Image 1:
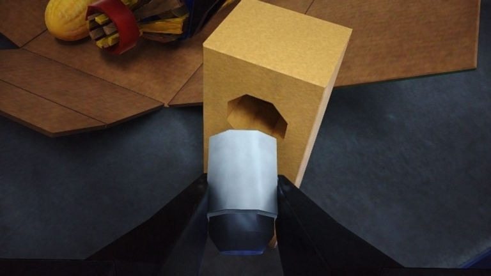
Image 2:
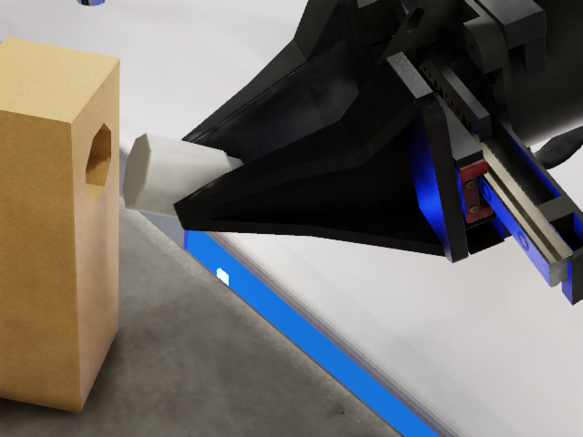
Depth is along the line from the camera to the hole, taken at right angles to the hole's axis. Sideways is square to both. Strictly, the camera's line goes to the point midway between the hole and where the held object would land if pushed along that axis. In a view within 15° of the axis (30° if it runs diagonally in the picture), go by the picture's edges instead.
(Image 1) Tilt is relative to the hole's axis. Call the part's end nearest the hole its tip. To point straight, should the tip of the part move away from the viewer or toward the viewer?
away

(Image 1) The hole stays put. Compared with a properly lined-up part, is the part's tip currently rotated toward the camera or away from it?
The tip is rotated 13° toward the camera.

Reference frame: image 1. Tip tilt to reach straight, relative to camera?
13° away from the camera.

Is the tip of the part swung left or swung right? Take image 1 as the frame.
It's swung left.
